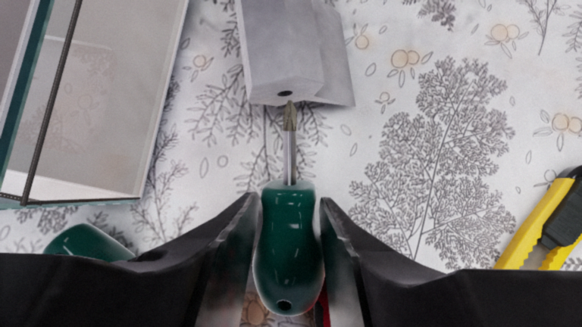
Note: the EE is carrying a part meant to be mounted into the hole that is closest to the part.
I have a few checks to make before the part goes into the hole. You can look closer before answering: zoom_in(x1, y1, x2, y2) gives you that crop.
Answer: zoom_in(240, 50, 360, 170)
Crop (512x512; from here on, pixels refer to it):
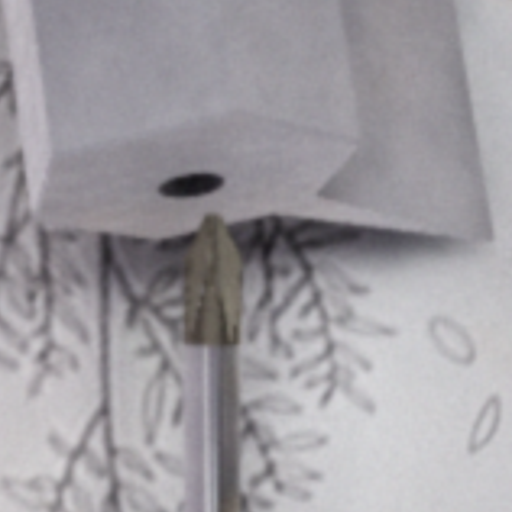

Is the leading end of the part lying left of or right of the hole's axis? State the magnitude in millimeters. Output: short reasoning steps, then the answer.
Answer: Leading end at [213, 214], hole at [191, 185]
Gap along the axis ≈ 4.4 mm
Pushed straight in, it lands at [207, 172]
Its miss has a component of 17.6 px right
Scale that way ≈ 9.64 px/mm
Offset = 17.6 / 9.64 = 1.8 mm
Answer: Right, 1.8 mm

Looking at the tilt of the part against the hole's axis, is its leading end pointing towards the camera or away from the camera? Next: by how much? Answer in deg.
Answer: Towards, 16°

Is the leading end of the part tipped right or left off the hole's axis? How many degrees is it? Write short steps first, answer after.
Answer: Leading end at [213, 214]
20 mm back along its center line: [212, 407]
If it were straight, that would be at [241, 404]
The difference has a component of 29.5 px left
At about 9.74 px/mm, that's 29.5 / 9.74 = 3.0 mm
Its rear end leans asin(3.0 / 20) = 9° that way, so its leading end points right
Answer: Right, 9°

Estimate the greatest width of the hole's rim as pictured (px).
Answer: 68 px

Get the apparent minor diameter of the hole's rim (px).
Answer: 23 px

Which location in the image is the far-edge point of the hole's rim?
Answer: [193, 196]

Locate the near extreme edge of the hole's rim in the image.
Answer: [189, 174]

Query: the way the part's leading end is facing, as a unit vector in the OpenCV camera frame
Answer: [0.01, -0.98, -0.18]

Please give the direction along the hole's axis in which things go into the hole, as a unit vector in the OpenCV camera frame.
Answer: [-0.14, -0.98, 0.11]

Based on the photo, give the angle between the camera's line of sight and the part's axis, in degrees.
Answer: 88°

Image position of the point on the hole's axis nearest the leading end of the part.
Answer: [197, 226]
